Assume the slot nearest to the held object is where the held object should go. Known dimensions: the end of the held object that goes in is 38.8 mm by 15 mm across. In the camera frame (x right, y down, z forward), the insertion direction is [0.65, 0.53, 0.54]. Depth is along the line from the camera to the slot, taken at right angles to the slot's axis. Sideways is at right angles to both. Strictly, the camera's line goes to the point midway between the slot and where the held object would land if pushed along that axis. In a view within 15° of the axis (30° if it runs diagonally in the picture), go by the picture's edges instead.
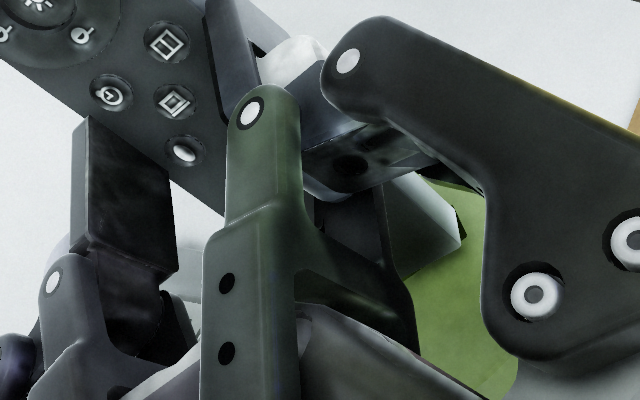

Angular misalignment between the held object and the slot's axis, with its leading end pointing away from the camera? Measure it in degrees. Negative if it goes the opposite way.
-2.1
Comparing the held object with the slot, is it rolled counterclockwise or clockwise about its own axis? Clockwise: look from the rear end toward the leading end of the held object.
Clockwise
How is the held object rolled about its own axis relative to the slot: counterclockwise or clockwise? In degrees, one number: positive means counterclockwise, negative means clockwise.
-10.3
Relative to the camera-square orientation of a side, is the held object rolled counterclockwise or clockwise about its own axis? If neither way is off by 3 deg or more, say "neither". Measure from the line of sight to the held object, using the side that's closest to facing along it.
Clockwise
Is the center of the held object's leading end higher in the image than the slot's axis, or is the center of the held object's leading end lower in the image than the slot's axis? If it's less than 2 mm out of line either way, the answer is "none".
none
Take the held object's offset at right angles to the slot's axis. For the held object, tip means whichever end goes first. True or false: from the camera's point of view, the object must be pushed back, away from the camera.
True
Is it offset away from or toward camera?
Toward
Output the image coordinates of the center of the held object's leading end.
(402, 257)
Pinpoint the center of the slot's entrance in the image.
(402, 257)
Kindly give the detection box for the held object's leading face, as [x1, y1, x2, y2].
[348, 206, 464, 307]
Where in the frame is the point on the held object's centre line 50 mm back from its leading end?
(276, 155)
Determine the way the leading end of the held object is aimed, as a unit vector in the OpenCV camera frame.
[0.67, 0.54, 0.51]
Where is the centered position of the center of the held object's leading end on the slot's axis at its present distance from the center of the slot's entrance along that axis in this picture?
(398, 254)
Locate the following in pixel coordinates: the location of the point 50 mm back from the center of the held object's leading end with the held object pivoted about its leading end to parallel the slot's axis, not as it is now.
(279, 157)
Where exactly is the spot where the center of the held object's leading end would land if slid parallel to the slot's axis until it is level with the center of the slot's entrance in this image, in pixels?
(405, 260)
